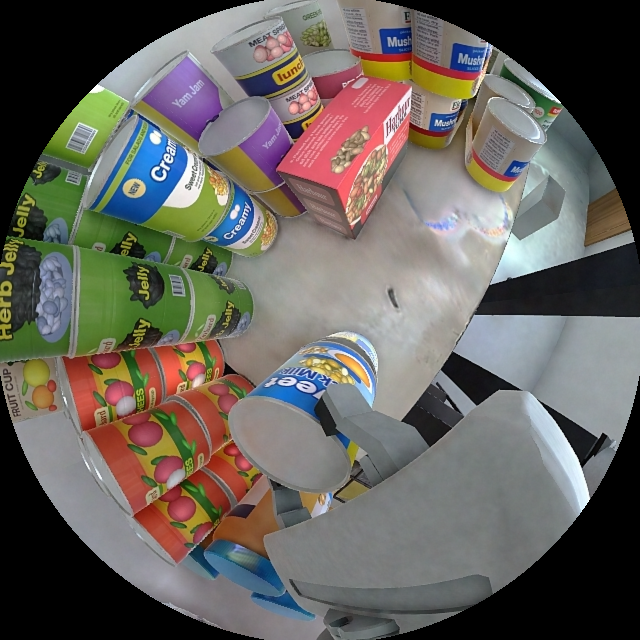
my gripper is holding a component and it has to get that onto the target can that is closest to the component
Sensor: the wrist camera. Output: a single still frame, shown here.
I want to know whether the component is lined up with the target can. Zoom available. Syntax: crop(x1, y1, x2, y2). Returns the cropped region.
crop(220, 260, 440, 480)
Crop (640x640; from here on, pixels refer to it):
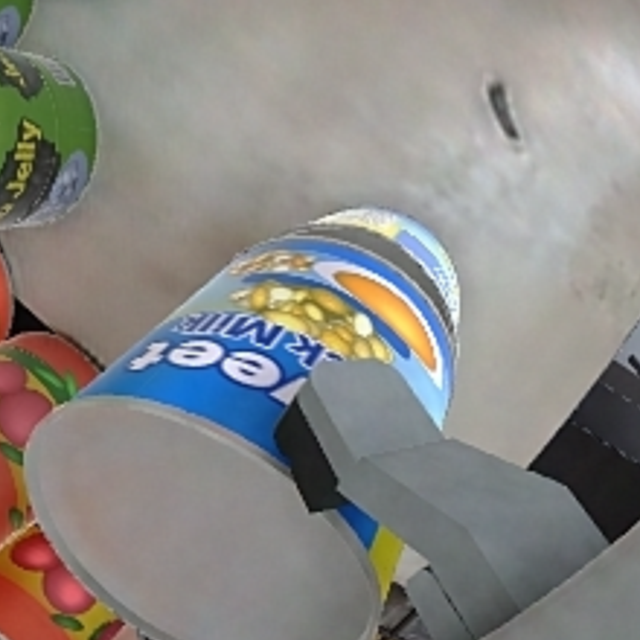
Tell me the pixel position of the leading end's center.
(321, 361)
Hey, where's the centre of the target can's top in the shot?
(329, 349)
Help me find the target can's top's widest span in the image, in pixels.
252 px
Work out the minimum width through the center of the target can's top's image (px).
233 px
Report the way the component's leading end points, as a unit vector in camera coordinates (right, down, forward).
[0.36, -0.26, 0.89]
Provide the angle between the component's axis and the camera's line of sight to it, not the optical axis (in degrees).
37°
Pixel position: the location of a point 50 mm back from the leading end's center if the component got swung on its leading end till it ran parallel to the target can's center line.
(266, 431)
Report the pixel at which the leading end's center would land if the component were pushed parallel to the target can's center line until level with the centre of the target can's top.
(330, 349)
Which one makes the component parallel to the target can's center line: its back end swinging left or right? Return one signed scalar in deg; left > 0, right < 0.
-6
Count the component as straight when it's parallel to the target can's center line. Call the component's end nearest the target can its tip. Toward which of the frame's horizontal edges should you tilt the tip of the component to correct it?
Toward the bottom edge
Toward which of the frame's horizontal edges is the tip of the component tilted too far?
Toward the top edge
